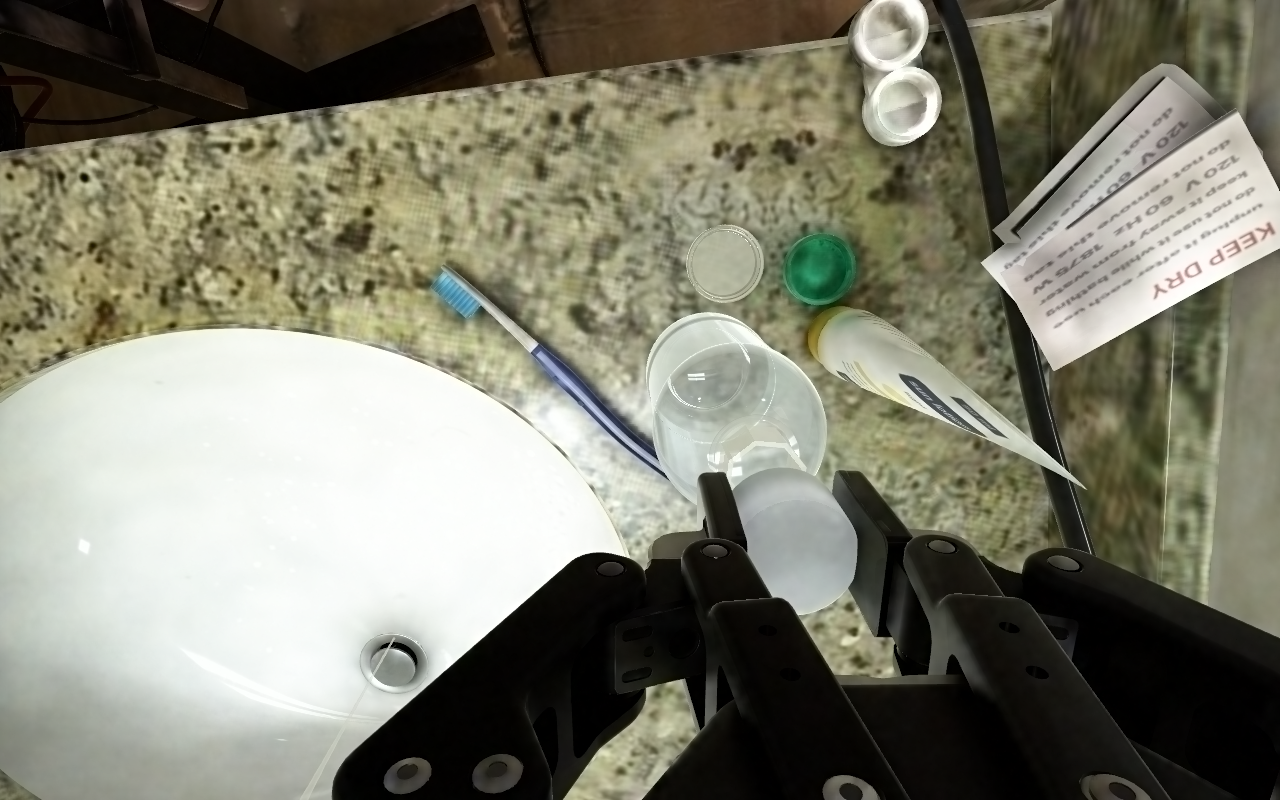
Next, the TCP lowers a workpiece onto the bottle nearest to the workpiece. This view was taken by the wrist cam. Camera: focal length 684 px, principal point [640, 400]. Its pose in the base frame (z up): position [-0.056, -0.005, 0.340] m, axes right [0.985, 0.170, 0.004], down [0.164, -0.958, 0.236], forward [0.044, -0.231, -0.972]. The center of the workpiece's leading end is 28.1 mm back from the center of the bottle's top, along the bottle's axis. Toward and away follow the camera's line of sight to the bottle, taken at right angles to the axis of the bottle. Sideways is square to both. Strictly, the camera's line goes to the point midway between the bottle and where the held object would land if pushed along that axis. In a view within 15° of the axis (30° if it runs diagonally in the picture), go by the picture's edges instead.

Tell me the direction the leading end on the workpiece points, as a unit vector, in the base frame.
[-0.01, 0.02, -1.00]
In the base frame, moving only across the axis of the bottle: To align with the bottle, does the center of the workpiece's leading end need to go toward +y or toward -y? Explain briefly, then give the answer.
Move to the right ≈ 2.1 mm, along [0.80, 0.61, 0.00]
Move away from the viewer ≈ 0.2 mm, along [0.61, -0.80, 0.00]
y: 2.1 × 0.61 + 0.2 × -0.8 = 1.1 mm
Final answer: +y
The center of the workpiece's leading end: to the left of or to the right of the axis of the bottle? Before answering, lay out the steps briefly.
Leading end at [778, 523], bottle at [765, 479]
Gap along the axis ≈ 28.1 mm
Pushed straight on, it lands at [758, 482]
Its miss has a component of 7.4 px to the left
Scale that way ≈ 3.57 px/mm
Offset = 7.4 / 3.57 = 2.1 mm
Final answer: left
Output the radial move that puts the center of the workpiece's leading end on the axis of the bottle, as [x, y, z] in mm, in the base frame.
[1.7, 1.1, 0.0]
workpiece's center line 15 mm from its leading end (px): [792, 552]
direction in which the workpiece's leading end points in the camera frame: [-0.01, -0.26, 0.97]
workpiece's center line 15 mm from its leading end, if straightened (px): [792, 551]
